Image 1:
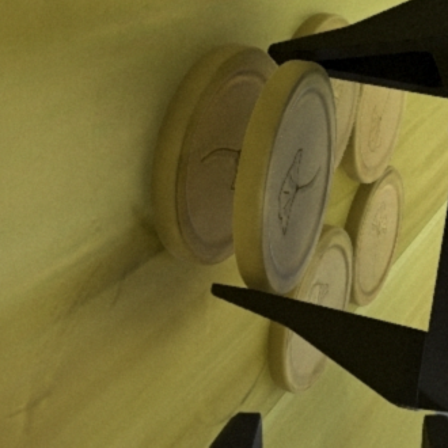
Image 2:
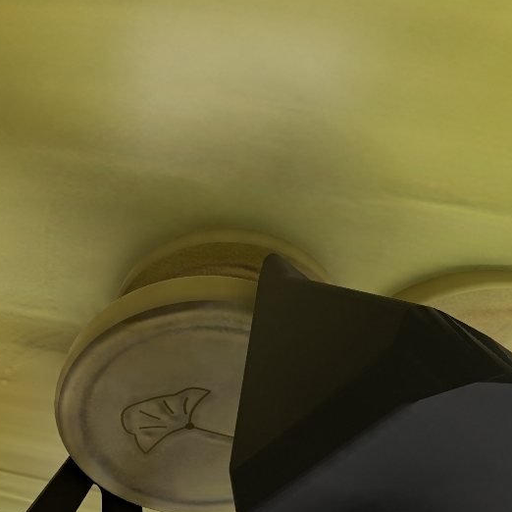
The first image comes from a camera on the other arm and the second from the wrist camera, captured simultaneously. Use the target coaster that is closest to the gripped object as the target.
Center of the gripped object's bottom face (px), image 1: (278, 174)
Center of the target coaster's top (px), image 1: (236, 155)
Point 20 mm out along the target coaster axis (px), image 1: (286, 166)
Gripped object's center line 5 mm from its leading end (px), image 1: (291, 176)
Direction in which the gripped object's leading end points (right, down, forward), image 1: [-0.97, -0.11, 0.23]
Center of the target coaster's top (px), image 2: (227, 345)
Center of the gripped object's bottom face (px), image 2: (203, 394)
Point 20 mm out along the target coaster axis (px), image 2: (227, 396)
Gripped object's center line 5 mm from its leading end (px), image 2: (204, 409)
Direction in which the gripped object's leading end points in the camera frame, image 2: [0.01, -0.37, 0.93]
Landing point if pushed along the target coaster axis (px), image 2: (206, 344)
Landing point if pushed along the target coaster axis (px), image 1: (227, 163)
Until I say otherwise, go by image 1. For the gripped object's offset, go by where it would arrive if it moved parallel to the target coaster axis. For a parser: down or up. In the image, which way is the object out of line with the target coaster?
down
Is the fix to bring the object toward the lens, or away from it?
Away from the lens, 6 mm.
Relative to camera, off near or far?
Near
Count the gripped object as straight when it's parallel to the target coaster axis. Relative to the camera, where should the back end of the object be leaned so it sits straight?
Toward the camera
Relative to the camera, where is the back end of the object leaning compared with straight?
Away from the camera
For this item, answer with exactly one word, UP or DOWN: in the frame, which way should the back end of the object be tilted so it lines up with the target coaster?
DOWN
